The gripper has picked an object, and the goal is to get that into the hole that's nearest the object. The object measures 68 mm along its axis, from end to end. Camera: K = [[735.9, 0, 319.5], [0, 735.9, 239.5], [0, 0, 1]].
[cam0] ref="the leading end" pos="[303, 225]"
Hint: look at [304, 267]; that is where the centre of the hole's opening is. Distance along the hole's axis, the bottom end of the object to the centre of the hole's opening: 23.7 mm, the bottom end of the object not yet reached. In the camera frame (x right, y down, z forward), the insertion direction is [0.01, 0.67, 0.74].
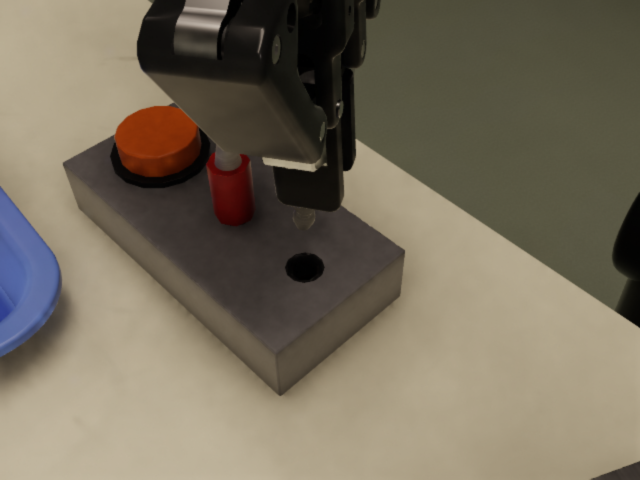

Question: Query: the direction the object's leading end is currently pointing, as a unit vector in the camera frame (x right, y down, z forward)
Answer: [-0.08, 0.65, 0.76]
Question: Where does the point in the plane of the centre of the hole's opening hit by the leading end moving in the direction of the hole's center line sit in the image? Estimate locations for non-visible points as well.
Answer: [304, 267]
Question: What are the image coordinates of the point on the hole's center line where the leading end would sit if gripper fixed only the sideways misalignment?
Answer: [303, 225]
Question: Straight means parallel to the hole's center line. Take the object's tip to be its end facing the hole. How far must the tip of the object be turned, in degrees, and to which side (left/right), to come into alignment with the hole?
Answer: 5 degrees, right
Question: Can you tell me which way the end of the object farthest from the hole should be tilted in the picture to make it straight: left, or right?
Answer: Left
